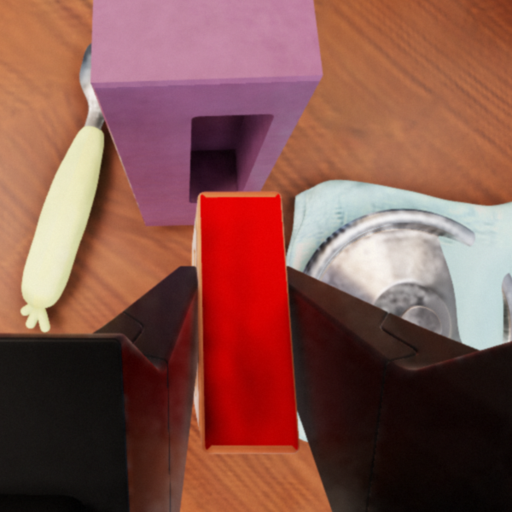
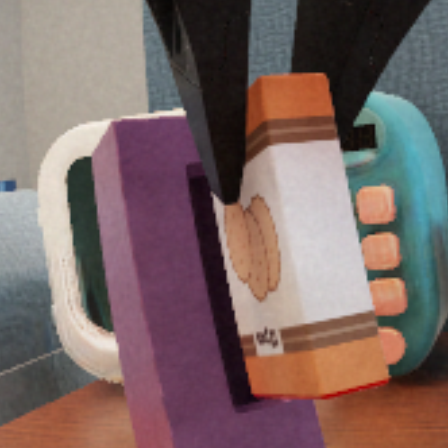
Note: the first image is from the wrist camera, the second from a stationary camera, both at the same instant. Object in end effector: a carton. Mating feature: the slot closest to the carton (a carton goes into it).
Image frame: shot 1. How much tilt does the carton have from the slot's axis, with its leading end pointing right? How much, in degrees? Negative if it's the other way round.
1
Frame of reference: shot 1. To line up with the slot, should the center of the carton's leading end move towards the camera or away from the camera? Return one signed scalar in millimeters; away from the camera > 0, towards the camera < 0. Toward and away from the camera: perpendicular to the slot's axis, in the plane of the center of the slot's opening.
4.5
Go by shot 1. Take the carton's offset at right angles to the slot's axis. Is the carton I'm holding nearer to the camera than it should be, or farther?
It's nearer than it should be.
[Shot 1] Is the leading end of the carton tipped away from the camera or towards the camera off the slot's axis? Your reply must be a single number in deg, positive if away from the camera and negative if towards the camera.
1
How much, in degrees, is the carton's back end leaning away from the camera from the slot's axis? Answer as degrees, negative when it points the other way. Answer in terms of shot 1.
-1
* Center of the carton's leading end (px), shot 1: (224, 228)
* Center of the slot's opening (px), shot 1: (221, 170)
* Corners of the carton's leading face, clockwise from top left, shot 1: (197, 189), (282, 189), (239, 251), (190, 251)
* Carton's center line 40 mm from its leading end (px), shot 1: (229, 381)
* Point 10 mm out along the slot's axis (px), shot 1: (222, 201)
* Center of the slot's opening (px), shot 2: (237, 283)
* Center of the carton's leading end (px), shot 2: (253, 260)
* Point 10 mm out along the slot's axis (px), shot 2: (248, 280)
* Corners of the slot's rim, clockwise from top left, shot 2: (184, 163), (243, 158), (294, 400), (235, 415)
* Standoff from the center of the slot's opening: 19.1 mm
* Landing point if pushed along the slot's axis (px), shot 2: (232, 268)
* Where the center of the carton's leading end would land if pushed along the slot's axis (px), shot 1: (220, 164)
